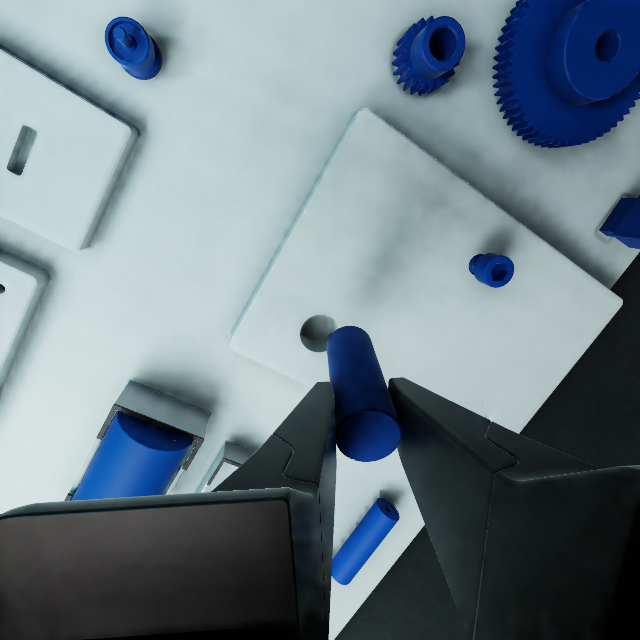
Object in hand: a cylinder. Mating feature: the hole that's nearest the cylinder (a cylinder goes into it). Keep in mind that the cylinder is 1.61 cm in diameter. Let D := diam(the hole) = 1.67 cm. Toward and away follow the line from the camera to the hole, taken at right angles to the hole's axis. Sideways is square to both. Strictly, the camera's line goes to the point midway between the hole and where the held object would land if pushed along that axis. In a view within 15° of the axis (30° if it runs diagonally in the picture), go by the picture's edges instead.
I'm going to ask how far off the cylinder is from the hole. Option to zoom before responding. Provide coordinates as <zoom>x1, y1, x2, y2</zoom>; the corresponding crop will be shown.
<zoom>270, 250, 510, 490</zoom>
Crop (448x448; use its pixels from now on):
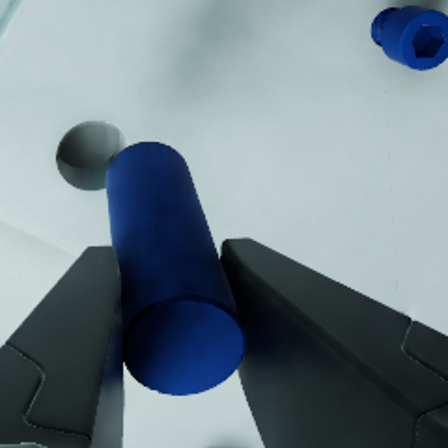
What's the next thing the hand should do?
Swing the cylinder's back end 8° right, pivoting on its leading end. Move the cylinder 8.0 mm left and 1.5 mm farther from the camera. Then push it straight in.
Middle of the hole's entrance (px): (93, 156)
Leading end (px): (147, 178)
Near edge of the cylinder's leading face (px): (131, 143)
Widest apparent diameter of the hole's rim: 75 px
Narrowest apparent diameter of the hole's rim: 69 px
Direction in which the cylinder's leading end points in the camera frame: [-0.03, -0.38, 0.92]
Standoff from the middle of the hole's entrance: 25.3 mm
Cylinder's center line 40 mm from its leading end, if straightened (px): (209, 288)
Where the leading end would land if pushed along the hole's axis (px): (123, 135)
